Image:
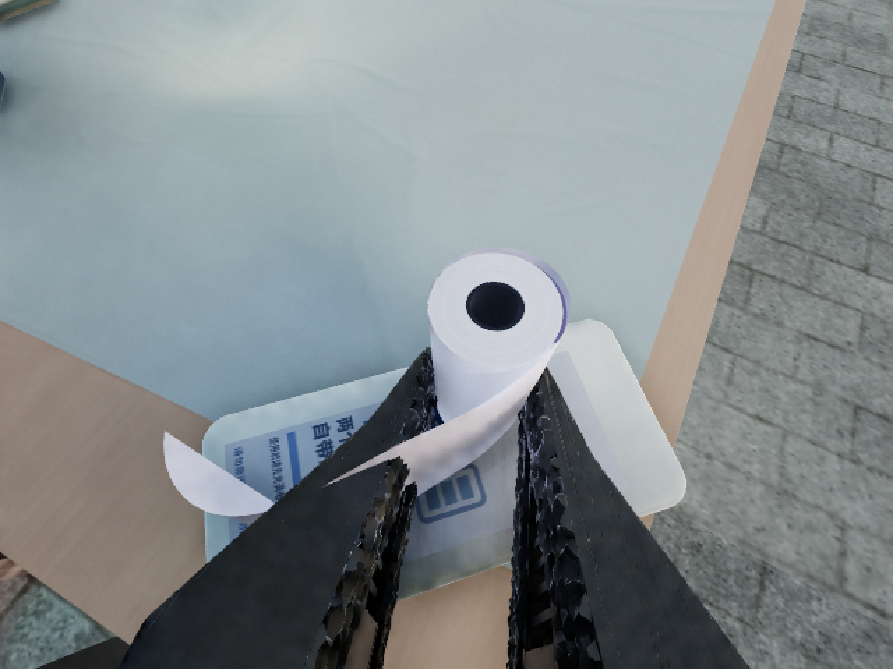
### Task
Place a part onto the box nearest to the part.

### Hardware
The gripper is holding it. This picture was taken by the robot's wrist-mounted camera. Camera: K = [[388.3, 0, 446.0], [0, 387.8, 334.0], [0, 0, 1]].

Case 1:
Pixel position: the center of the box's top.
x=442, y=457

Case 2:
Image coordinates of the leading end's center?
x=418, y=450

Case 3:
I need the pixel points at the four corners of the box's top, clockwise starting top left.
x=200, y=422, x=604, y=314, x=697, y=495, x=208, y=664

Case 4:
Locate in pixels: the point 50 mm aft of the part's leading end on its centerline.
x=400, y=395

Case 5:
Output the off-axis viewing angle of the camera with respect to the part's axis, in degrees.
12.3°

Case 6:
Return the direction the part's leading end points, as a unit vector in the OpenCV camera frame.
[0.01, 0.47, 0.88]

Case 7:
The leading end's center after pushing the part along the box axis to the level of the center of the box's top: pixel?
x=419, y=452

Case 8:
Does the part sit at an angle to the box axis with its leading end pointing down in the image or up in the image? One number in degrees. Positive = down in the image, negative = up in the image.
4.0

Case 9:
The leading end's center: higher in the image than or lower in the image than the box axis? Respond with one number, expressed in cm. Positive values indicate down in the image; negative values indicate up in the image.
-0.16
